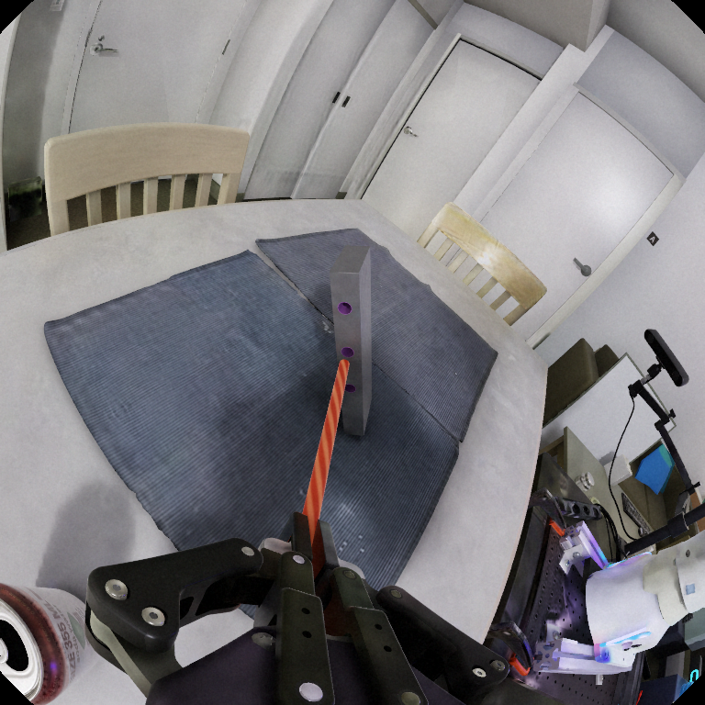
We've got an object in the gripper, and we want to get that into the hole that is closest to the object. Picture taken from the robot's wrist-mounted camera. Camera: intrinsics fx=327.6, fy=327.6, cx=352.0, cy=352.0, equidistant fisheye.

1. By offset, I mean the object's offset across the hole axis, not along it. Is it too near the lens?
No

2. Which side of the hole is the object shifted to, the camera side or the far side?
The far side, 6.7 mm.

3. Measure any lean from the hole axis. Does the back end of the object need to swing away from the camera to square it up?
Yes

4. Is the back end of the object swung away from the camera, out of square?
No

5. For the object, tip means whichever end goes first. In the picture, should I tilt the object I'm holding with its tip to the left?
No

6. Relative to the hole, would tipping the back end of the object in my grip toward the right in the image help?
No

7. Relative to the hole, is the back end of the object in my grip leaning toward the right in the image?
Yes
